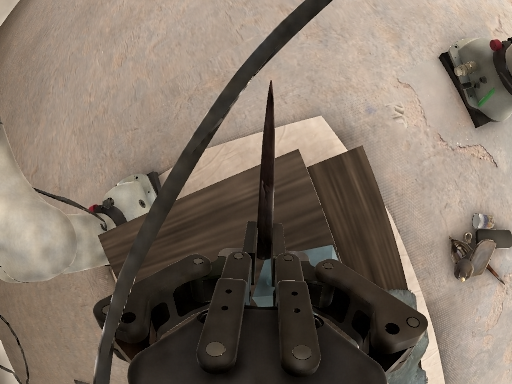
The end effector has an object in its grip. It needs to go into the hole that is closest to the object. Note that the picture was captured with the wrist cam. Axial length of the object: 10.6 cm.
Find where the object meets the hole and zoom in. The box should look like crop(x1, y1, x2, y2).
crop(160, 160, 320, 320)
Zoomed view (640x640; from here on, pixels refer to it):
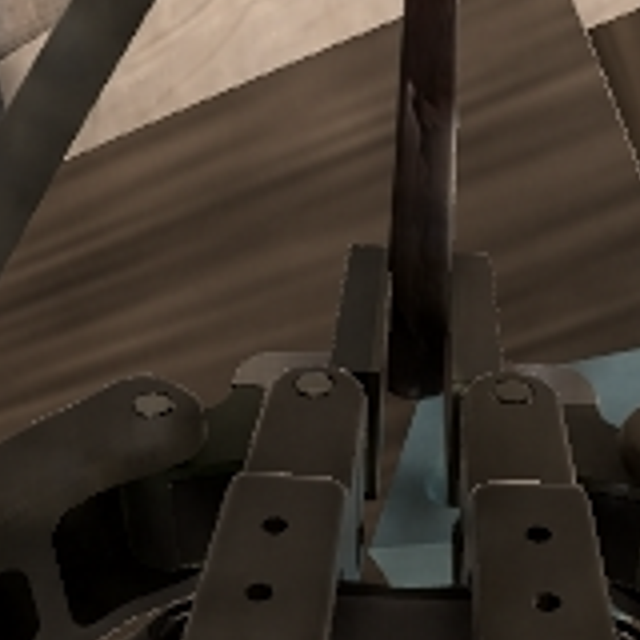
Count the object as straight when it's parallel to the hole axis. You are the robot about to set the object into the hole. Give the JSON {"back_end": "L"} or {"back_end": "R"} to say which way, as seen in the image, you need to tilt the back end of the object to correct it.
{"back_end": "L"}
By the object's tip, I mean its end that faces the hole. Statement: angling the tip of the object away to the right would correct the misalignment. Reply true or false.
true
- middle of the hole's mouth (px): (465, 470)
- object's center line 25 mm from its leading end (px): (420, 249)
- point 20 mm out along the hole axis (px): (419, 390)
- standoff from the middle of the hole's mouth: 22.1 mm
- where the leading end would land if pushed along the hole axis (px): (464, 471)
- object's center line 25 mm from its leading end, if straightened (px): (347, 262)
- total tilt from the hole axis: 26.1°
